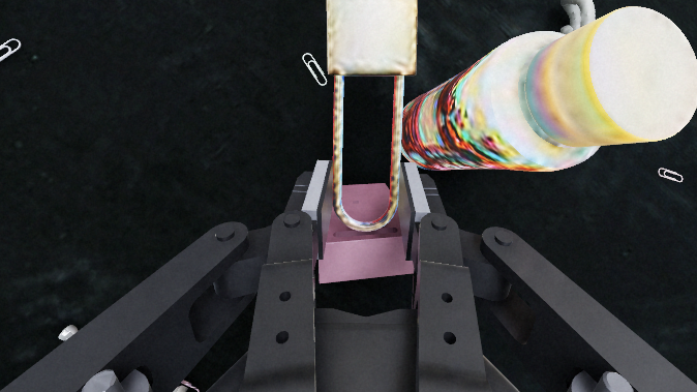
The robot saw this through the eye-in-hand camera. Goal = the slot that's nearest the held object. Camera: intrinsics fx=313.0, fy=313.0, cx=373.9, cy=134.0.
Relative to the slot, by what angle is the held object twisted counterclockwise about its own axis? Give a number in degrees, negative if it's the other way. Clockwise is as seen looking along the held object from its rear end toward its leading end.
-10
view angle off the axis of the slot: 62 degrees
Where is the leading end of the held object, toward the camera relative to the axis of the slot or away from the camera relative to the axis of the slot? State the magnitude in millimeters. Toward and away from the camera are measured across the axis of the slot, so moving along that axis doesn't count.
toward, 5 mm
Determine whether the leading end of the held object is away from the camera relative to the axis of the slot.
no
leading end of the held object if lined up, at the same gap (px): [365, 225]
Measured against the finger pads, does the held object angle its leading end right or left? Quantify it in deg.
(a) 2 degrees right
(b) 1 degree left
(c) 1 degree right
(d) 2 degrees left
a
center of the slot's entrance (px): [365, 232]
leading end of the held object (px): [365, 231]
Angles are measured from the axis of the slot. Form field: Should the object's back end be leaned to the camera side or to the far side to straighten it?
The back end should be leaned 2° to the camera side.
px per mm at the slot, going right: 2.1
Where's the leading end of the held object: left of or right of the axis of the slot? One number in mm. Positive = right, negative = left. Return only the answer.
0
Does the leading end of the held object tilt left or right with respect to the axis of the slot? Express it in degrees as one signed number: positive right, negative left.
0
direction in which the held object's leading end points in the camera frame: [0.00, 0.99, 0.14]
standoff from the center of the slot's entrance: 3 mm
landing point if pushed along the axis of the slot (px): [365, 238]
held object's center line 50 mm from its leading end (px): [365, 122]
